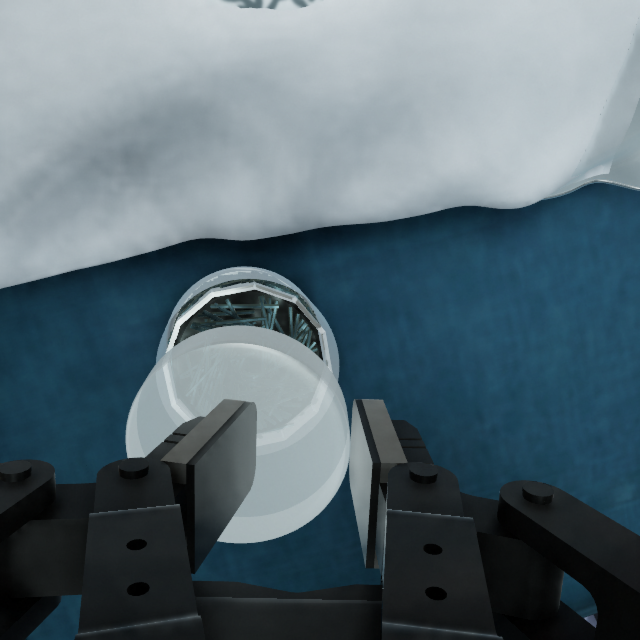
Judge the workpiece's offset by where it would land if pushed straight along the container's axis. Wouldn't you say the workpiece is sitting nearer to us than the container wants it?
No

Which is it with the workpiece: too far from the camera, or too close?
Too far from the camera, 10 mm.

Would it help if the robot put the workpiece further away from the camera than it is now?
No

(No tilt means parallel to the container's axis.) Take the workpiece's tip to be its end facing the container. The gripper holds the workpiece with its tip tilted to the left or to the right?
The tip is tilted to the right.

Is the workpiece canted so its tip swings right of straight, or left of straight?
Right

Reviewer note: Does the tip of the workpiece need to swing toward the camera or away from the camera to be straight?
The tip needs to swing 6° away from the camera.

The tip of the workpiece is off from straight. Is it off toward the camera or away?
toward

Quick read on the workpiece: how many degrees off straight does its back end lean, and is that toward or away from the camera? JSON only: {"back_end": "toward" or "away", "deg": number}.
{"back_end": "away", "deg": 6}

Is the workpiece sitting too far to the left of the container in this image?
Yes

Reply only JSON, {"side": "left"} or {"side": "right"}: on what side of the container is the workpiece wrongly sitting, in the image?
{"side": "left"}
